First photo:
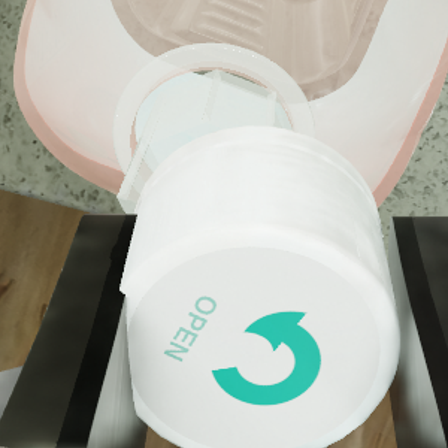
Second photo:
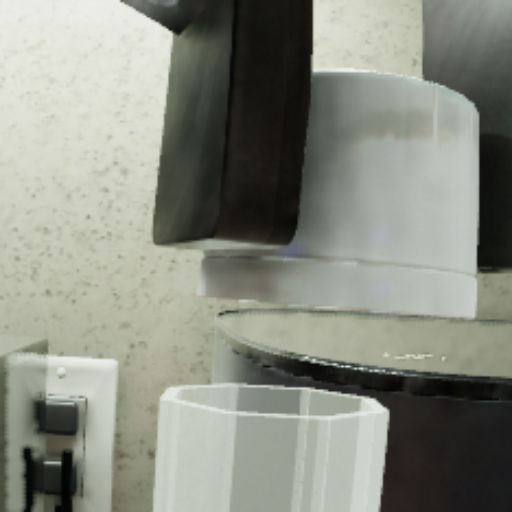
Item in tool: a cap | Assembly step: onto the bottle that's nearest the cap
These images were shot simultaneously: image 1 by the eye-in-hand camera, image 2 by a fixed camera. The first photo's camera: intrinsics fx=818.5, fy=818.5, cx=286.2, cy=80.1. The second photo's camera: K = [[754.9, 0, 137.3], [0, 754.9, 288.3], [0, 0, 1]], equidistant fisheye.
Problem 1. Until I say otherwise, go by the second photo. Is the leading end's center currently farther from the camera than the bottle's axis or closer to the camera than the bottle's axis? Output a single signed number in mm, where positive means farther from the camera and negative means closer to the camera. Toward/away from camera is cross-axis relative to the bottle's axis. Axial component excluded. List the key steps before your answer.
The second photo: leading end at [336, 308], bottle at [274, 399]
The first photo: leading end at [257, 234], bottle at [209, 197]
Let g be the gap along the axis, d the offset away from the second photo's camera, and s the offset to the right in the second photo
s ≈ 6.1 mm
In the second photo it looks 10.4 mm out along the axis: 0.99 g + 0.13 d - 0.01 s = 10.4
In the first photo it looks 3.3 mm out along the axis: 0.48 g - 0.85 d + 0.23 s = 3.3
Solving: g = 10.1 mm, d = 3.5 mm
Final answer: 3.5

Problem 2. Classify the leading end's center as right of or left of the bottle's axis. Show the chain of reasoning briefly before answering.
Leading end at [336, 308], bottle at [274, 399]
Gap along the axis ≈ 10.0 mm
Pushed straight on, it lands at [330, 398]
Its miss has a component of 55.8 px right
Scale that way ≈ 9.12 px/mm
Offset = 55.8 / 9.12 = 6.1 mm
Final answer: right

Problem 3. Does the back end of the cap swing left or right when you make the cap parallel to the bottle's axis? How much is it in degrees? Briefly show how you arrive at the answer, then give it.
Leading end at [336, 308]
20 mm back along its center line: [346, 130]
If it were straight, that would be at [342, 129]
The difference has a component of 3.8 px right
At about 8.82 px/mm, that's 3.8 / 8.82 = 0.4 mm
Its back end leans asin(0.4 / 20) = 1° that way, so its leading end points left
Final answer: left, 1°
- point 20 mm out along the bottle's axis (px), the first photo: [192, 280]
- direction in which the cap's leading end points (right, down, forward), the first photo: [-0.01, -0.35, 0.94]
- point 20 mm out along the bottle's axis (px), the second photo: [285, 212]
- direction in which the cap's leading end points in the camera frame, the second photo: [-0.08, 1.00, 0.01]
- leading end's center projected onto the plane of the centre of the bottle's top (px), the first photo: [260, 196]

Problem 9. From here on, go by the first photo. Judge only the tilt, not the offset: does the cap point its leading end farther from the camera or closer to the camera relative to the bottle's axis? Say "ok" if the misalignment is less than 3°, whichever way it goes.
ok
